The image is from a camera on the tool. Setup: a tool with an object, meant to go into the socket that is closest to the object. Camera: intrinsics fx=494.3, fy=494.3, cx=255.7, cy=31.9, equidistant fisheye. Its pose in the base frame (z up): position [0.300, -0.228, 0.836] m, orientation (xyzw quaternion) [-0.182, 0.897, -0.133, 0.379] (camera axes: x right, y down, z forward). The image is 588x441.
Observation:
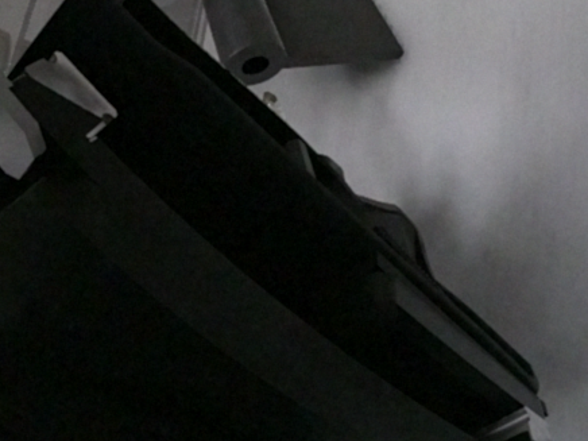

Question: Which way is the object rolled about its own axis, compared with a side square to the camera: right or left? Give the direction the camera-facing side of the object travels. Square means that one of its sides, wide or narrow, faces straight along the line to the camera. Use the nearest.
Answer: Right
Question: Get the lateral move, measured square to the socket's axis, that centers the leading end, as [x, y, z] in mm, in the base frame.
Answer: [-2.0, -2.7, 6.9]
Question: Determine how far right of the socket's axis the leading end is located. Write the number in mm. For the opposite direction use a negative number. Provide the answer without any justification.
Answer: +0.4
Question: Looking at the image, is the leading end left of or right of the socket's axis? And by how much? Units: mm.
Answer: Right, 0.4 mm
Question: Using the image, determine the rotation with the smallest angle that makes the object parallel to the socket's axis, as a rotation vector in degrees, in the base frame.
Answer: [-4, -5, -4]
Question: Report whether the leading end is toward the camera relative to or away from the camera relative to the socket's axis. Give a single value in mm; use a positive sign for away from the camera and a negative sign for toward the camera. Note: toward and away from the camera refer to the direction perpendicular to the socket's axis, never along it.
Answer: +7.7
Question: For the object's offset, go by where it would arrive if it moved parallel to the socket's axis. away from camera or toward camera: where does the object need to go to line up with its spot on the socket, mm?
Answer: toward camera, 7.7 mm
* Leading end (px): x=266, y=92
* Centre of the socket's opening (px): x=255, y=65
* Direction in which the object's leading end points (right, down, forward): [-0.26, -0.62, 0.74]
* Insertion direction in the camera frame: [-0.27, -0.71, 0.65]
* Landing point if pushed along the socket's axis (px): x=260, y=76
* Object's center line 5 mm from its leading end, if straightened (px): x=270, y=103
